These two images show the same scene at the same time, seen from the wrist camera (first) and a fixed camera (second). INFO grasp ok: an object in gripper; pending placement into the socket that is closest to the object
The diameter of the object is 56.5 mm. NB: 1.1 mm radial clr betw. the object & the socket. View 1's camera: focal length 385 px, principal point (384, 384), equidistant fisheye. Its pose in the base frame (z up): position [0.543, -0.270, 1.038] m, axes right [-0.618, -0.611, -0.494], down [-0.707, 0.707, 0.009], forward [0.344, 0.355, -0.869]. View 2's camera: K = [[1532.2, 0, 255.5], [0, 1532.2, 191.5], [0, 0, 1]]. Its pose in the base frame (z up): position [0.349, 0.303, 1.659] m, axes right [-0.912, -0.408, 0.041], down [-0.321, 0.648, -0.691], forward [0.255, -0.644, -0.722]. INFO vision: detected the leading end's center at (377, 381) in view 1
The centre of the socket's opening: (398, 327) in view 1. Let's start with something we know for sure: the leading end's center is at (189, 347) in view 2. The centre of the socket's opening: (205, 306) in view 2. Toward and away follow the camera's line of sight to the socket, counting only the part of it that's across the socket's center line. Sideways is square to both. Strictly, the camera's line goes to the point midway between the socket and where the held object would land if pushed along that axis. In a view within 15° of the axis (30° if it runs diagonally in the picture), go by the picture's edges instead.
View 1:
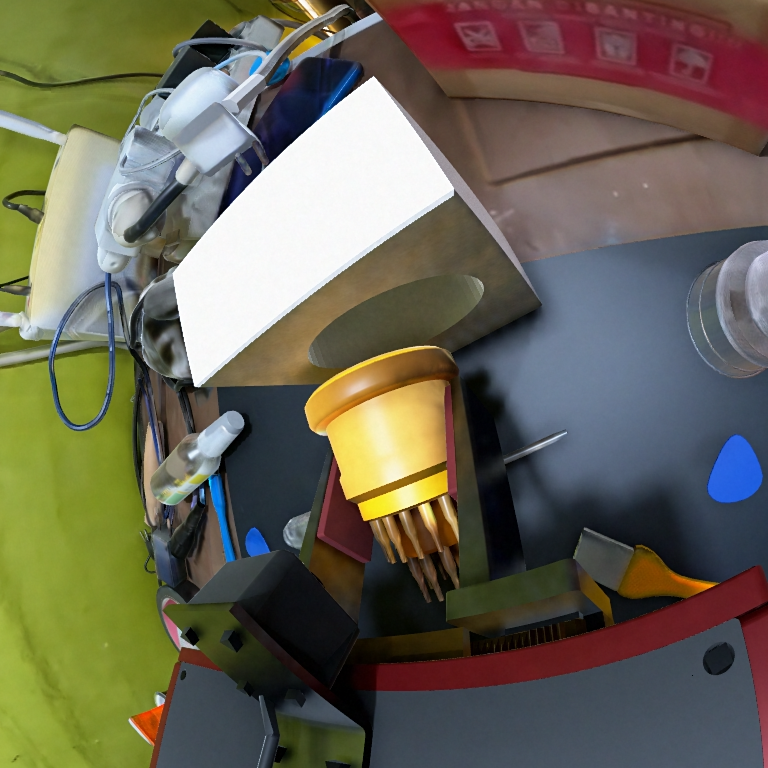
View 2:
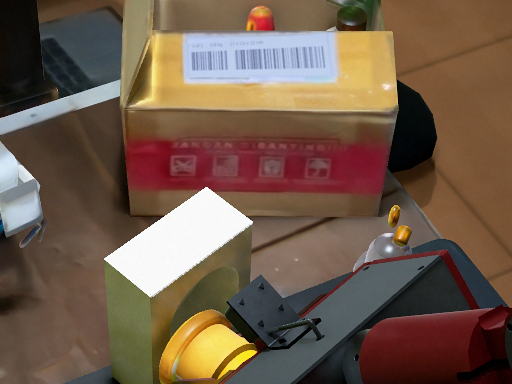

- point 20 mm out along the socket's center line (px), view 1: (423, 386)
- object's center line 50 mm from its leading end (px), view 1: (429, 513)
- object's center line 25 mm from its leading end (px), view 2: (219, 369)
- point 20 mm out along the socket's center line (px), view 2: (228, 325)
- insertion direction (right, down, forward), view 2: [-0.71, -0.53, 0.46]
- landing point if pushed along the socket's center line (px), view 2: (179, 339)
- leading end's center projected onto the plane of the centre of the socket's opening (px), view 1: (369, 359)
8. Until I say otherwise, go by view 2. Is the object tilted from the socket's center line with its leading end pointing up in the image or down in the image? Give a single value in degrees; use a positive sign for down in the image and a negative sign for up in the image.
3
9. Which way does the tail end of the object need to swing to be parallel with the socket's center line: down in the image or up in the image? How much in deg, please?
down, 3°
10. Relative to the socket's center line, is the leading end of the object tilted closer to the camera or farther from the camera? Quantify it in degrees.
farther, 2°
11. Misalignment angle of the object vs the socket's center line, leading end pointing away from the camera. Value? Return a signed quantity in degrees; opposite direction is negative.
2
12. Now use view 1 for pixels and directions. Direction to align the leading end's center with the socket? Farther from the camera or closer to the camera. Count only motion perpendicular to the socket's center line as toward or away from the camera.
closer
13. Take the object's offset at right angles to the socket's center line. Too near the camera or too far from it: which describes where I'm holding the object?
Too far from it.
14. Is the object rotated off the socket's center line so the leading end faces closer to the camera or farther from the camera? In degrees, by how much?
farther, 4°
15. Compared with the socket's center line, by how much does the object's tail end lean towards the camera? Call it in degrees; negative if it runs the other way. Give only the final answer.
4
